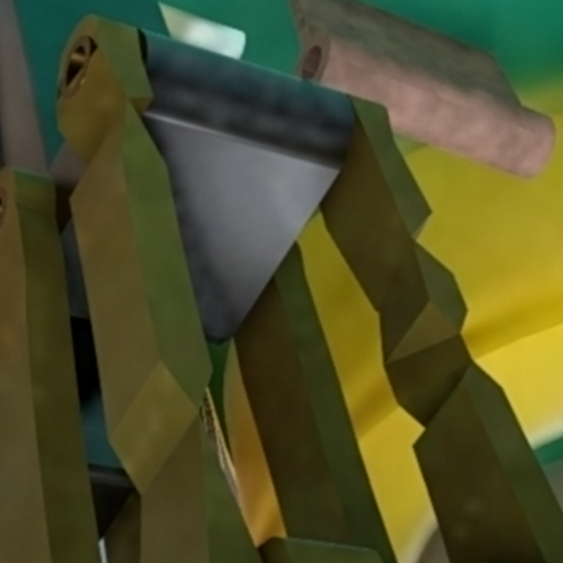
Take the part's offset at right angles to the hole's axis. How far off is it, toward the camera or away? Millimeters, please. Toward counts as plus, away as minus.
+3 mm
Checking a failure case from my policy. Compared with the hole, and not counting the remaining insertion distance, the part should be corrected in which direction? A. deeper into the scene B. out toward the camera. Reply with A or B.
A
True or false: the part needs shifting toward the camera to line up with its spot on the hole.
False
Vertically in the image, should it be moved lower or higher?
Higher
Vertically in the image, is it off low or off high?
Low
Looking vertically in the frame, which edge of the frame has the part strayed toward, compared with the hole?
The bottom edge
